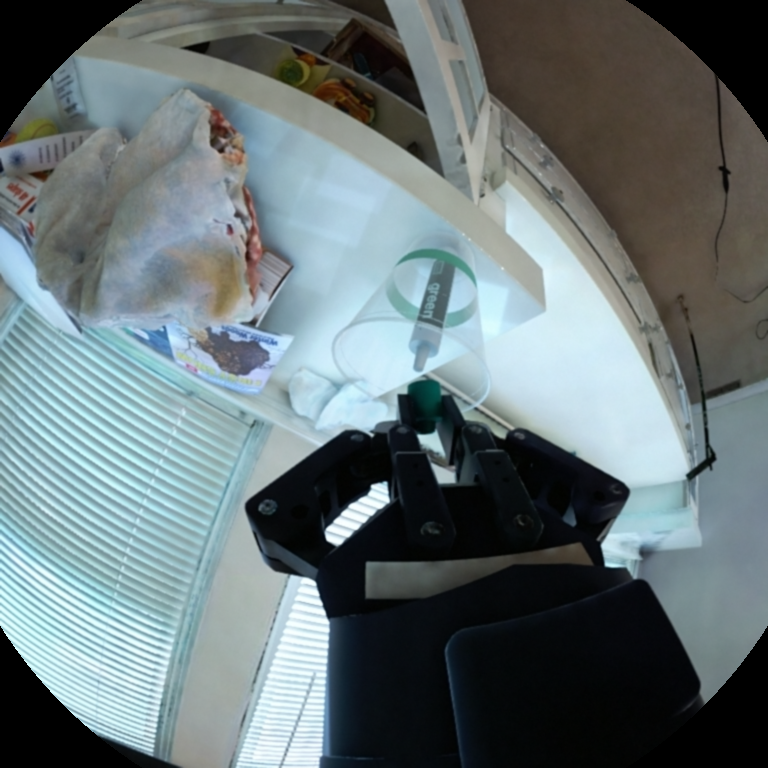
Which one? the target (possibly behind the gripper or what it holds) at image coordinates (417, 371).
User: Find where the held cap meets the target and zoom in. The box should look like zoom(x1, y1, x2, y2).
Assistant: zoom(370, 350, 470, 450)
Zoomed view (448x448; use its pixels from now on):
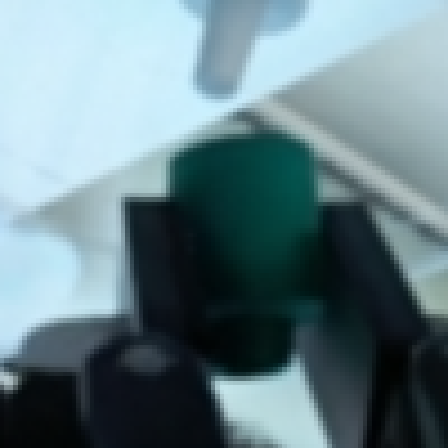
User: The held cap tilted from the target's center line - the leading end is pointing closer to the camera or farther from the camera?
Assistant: closer
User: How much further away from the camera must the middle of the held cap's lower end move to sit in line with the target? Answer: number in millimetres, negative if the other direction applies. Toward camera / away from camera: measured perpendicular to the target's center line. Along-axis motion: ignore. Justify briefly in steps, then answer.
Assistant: Leading end at [240, 155], target at [212, 96]
Gap along the axis ≈ 4.3 mm
Pushed straight on, it lands at [247, 126]
Its miss has a component of 19.2 px farther from the camera
Scale that way ≈ 4.25 px/mm
Offset = 19.2 / 4.25 = 4.5 mm
Answer: -4.5
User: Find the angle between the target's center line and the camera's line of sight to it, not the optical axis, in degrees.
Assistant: 58 degrees
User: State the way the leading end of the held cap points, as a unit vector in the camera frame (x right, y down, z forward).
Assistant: [0.00, -0.94, 0.34]
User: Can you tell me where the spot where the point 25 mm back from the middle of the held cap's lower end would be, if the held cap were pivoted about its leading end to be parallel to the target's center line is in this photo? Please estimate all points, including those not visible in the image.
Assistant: [191, 337]
